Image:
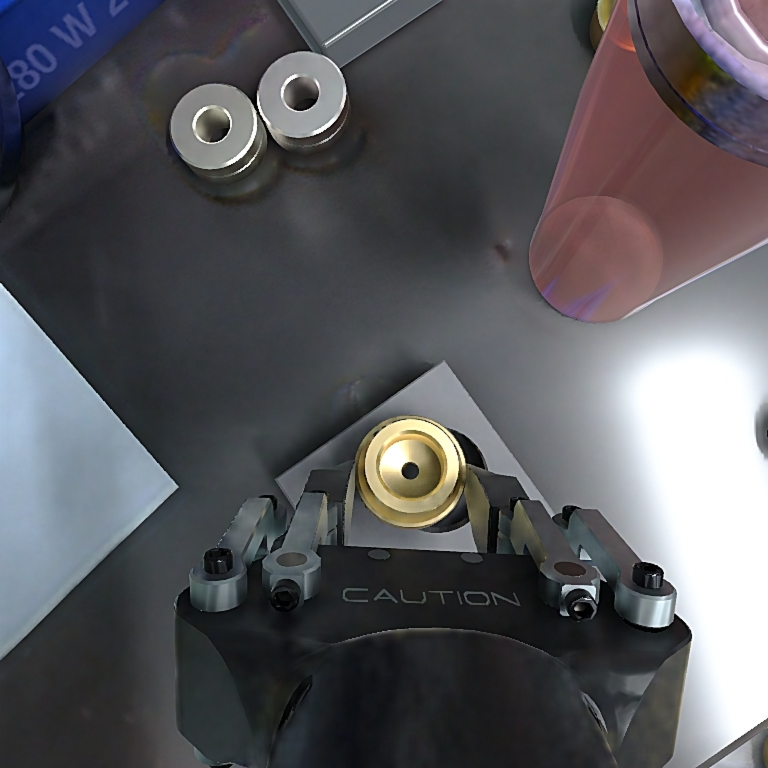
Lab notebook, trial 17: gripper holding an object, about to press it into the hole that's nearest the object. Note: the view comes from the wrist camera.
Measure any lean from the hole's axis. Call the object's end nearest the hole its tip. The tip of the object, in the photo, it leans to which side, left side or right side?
left
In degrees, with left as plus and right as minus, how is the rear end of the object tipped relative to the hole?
-4°
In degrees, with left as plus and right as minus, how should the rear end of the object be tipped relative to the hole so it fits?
+4°
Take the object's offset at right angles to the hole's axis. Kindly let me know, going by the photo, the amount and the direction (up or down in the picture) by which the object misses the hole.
Up, 2.0 mm
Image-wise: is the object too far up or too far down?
Too far up
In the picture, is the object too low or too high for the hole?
It's too high in the picture.
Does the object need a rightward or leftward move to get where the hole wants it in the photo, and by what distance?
Rightward, 10.3 mm
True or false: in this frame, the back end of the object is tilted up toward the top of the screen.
True
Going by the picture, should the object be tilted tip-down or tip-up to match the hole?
tip-up
